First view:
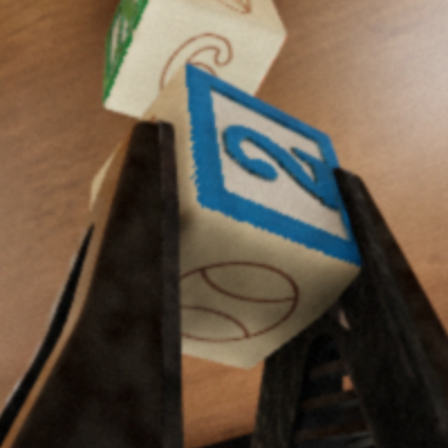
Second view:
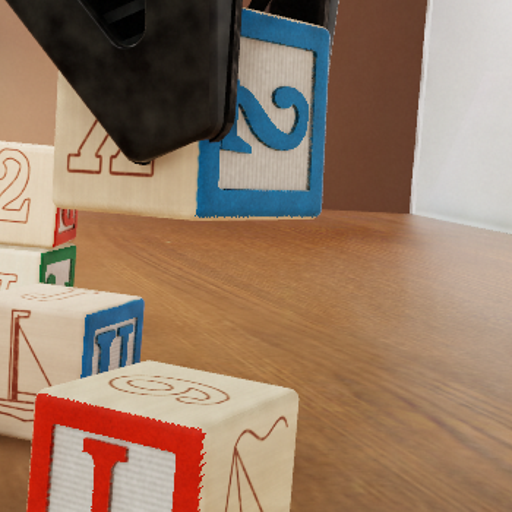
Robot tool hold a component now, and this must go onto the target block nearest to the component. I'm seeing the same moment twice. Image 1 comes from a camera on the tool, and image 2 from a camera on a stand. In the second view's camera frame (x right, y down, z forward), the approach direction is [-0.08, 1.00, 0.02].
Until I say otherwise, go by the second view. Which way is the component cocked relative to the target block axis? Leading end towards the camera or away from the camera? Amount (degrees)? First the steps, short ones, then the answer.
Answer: If it were straight, the component would be seen about 85° from end-on
It's seen about 87° from end-on
Its rear end leans 87 - 85 = 2° away from the camera, so its leading end points towards the camera
Answer: towards, 2°

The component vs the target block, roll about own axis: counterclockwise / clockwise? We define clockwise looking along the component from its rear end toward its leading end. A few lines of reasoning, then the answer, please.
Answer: Across its leading end, its midline runs from x=119, y=208 to x=265, y=220
Matched to the target block, that would run from x=108, y=208 to x=275, y=220
So it's rolled about 11° clockwise
Answer: clockwise

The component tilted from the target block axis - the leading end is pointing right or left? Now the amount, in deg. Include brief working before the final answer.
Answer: Leading end at x=188, y=214
10 mm back along its center line: x=191, y=148
If it were straight, that would be at x=193, y=149
The difference has a component of 1.9 px left
At about 6.55 px/mm, that's 1.9 / 6.55 = 0.3 mm
Its rear end leans asin(0.3 / 10) = 2° that way, so its leading end points right
Answer: right, 2°

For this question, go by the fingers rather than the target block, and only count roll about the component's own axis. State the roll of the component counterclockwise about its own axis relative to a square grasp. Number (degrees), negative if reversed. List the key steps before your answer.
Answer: Across its leading end, its midline runs from x=119, y=208 to x=265, y=220
Square in the fingers, that would run from x=107, y=208 to x=276, y=220
So it's rolled about 12° clockwise
Answer: -12

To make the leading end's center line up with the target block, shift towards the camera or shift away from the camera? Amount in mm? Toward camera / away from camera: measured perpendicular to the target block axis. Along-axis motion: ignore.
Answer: away, 0.3 mm

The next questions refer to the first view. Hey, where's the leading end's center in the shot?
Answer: x=209, y=158

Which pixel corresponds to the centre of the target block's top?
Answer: x=193, y=73

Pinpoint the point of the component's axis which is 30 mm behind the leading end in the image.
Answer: x=228, y=304

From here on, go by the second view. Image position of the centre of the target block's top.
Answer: x=172, y=388

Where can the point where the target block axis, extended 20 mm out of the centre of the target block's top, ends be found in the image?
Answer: x=183, y=259

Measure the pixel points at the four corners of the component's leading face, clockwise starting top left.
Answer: x=46, y=207, x=183, y=208, x=325, y=219, x=195, y=221

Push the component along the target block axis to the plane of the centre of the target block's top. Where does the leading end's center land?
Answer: x=174, y=389

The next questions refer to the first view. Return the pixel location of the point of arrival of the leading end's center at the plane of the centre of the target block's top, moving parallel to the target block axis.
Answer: x=194, y=72

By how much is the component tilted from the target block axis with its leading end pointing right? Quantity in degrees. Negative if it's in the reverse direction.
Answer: 2
